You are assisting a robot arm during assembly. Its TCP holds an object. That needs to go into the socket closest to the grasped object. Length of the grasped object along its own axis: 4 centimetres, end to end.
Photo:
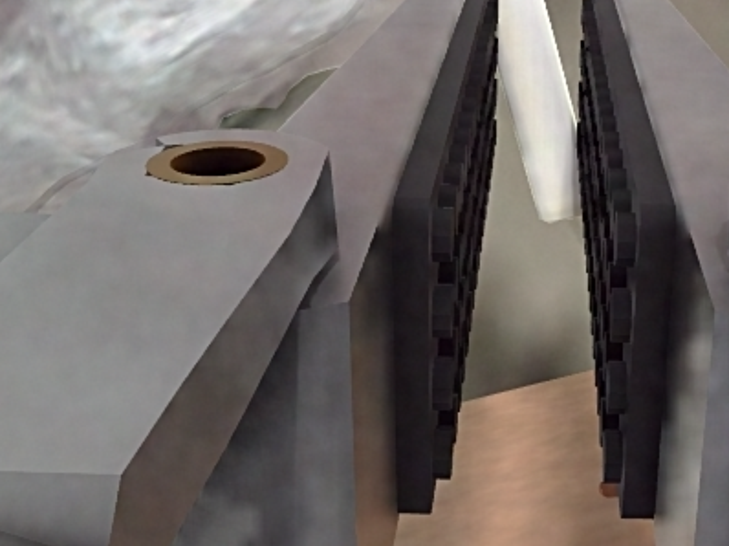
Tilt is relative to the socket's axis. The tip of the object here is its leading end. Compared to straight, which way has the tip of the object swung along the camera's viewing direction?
Away from the camera

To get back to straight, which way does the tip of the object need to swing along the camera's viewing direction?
Toward the camera

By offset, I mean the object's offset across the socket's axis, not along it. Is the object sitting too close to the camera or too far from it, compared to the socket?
Too close

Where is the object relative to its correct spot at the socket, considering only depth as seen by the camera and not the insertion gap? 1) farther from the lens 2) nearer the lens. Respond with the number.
2

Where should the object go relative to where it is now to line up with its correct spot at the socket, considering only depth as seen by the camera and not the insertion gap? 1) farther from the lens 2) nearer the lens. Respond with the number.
1
